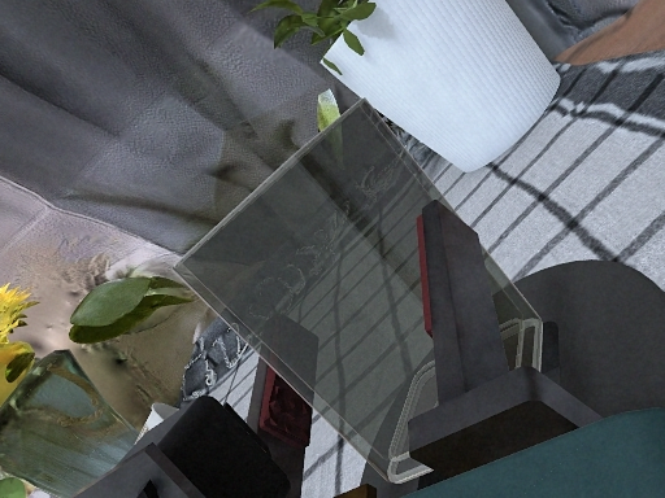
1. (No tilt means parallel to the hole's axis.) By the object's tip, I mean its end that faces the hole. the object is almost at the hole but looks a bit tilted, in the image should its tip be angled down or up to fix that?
its tip should be angled up.
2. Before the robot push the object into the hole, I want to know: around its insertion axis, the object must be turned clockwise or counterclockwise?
Clockwise
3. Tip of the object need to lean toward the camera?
No
